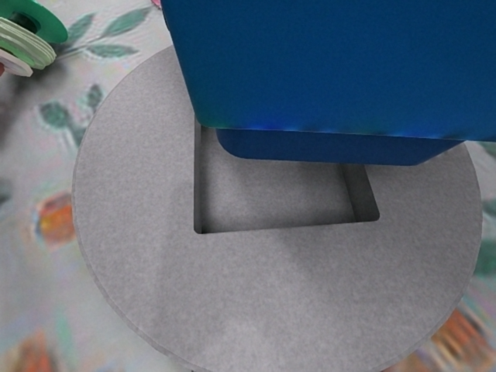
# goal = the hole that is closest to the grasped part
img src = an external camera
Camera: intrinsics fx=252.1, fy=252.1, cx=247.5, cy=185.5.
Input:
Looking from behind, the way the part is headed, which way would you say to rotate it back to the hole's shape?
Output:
Counterclockwise.
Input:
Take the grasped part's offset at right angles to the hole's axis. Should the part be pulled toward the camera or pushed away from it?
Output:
pulled
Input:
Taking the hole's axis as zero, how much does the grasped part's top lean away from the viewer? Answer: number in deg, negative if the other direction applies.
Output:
-8.8
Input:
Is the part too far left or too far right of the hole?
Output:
right
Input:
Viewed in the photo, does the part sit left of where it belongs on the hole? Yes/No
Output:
No
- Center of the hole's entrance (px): (277, 147)
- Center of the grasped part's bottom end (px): (322, 68)
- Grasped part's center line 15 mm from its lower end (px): (342, 21)
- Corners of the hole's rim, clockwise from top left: (194, 89), (337, 83), (381, 220), (193, 235)
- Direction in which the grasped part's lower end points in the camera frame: [-0.03, 0.27, 0.96]
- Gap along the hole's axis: 27.5 mm
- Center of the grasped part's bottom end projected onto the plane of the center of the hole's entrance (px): (301, 128)
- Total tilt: 9.3°
